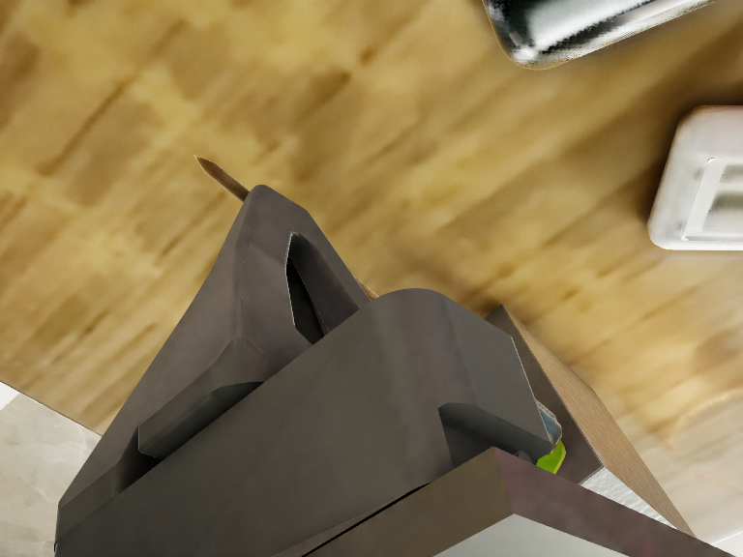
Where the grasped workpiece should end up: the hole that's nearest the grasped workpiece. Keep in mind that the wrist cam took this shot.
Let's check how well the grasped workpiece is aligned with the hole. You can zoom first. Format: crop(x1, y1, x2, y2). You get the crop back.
crop(470, 370, 650, 550)
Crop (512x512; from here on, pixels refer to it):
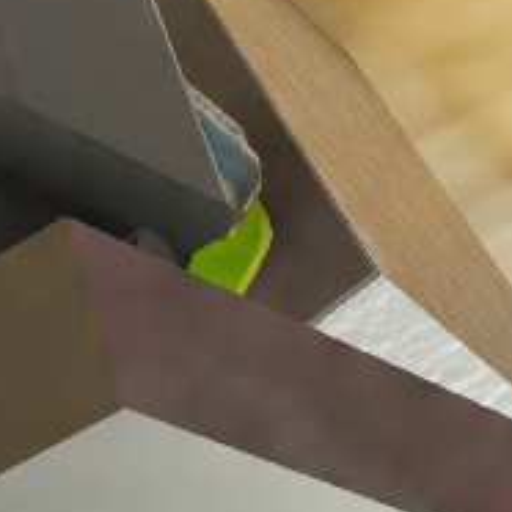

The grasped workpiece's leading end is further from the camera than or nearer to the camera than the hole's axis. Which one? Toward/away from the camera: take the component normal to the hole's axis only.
Nearer

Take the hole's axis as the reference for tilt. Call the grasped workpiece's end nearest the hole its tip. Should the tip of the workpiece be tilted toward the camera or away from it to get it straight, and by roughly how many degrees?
Away from the camera, 4°

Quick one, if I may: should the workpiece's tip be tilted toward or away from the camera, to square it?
Away

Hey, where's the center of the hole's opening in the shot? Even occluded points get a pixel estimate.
x=172, y=256

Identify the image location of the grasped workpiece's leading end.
x=219, y=202

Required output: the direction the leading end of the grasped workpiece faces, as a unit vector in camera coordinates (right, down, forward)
[0.71, 0.58, 0.41]

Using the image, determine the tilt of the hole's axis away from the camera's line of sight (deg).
44

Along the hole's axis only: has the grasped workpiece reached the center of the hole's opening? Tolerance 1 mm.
Yes

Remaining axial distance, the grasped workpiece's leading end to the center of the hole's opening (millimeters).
1 mm

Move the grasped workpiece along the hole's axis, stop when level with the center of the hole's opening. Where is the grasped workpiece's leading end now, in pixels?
x=222, y=205

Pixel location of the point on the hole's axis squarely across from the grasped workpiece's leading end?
x=168, y=253
